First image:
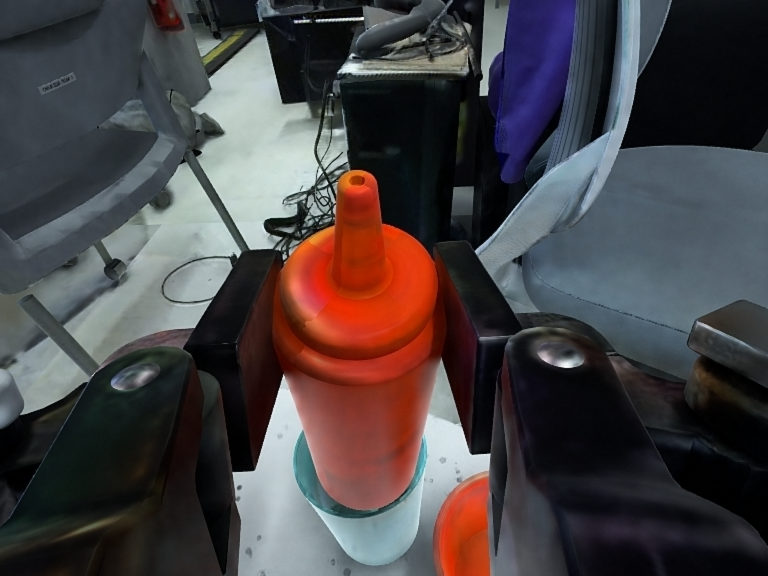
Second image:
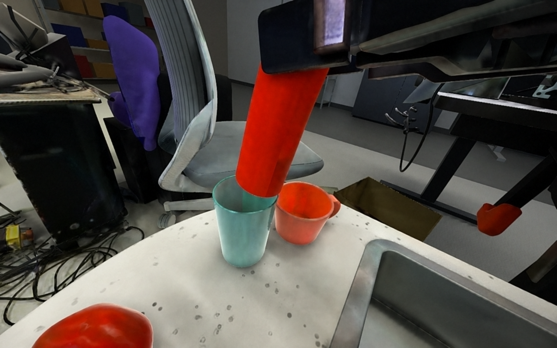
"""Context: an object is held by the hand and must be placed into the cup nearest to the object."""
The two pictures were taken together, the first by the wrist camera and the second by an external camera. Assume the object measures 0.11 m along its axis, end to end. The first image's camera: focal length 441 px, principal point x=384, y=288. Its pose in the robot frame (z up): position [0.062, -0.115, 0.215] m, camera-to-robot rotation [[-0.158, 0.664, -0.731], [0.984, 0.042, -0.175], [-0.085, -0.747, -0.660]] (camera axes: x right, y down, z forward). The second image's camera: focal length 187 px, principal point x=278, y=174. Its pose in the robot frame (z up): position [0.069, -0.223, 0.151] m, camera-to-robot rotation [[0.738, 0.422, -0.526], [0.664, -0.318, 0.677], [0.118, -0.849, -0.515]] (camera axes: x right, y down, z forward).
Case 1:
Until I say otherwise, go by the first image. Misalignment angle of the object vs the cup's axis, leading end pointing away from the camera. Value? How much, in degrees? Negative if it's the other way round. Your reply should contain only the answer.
14

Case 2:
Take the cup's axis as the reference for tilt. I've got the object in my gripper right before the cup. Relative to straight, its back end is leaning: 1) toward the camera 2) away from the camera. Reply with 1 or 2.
1

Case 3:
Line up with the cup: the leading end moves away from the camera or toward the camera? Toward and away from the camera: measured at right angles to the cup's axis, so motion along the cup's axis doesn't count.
away

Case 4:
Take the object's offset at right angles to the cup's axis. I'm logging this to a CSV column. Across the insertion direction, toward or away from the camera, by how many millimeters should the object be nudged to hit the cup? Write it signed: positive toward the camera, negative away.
-8.1

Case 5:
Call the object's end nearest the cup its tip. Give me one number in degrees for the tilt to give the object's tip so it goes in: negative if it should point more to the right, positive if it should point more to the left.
-4°

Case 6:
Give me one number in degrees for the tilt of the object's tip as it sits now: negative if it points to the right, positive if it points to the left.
+4°

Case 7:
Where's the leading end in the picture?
x=366, y=454

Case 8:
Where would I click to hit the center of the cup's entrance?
x=359, y=449

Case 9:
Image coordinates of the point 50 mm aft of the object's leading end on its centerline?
x=368, y=398

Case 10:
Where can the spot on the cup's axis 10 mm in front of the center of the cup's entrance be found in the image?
x=356, y=435

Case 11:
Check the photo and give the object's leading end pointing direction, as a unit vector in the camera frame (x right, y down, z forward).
[-0.04, 0.58, 0.81]

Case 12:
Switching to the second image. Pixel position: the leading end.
x=258, y=181

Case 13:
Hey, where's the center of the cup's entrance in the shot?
x=246, y=191

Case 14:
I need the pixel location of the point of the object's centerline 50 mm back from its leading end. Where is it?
x=286, y=115

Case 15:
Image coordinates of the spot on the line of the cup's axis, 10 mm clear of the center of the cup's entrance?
x=247, y=179

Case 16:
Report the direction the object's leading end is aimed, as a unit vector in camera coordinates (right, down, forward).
[-0.37, 0.79, 0.50]

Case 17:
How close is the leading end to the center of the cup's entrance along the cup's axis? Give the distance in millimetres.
9.9 mm

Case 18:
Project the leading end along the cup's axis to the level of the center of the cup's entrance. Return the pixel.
x=257, y=192

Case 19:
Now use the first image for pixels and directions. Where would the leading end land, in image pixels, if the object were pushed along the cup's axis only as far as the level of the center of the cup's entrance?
x=369, y=469
